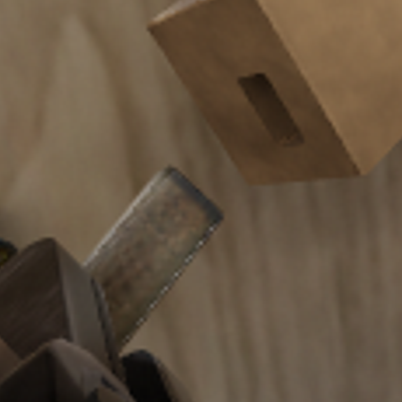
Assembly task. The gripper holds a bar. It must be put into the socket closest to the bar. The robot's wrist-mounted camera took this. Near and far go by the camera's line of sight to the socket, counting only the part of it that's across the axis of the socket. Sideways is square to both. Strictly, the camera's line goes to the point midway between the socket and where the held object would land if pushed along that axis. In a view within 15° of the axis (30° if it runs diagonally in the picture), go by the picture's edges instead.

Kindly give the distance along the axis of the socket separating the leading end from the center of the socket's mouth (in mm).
9.9 mm
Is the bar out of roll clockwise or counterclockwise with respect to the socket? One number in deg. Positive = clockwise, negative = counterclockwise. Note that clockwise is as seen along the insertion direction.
-12
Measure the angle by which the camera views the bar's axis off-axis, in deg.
64°
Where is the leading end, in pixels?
(191, 193)
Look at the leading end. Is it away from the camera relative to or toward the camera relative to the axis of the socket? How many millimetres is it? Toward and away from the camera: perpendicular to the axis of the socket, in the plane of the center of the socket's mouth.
Away, 9.5 mm
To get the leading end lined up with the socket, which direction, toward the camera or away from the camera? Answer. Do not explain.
Toward
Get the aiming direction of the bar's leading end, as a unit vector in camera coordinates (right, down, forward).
[0.59, -0.67, 0.45]
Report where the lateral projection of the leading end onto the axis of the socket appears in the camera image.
(214, 161)
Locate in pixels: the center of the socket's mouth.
(271, 111)
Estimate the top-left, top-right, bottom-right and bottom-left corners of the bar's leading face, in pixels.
(155, 172), (171, 161), (228, 214), (210, 223)
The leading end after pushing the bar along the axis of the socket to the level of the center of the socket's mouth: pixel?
(245, 145)
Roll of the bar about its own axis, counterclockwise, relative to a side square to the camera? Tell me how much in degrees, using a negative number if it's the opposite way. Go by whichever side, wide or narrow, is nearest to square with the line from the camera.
-10
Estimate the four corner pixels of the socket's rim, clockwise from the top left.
(235, 79), (264, 71), (307, 144), (278, 148)
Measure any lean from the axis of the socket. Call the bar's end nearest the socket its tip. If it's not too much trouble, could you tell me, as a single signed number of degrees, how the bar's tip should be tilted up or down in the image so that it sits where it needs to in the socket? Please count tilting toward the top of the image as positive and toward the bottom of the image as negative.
-9°
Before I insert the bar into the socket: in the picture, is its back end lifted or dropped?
Dropped
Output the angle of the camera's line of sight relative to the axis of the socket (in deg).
57°
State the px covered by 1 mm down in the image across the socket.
8.8
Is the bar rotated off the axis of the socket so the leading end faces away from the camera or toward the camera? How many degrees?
0°
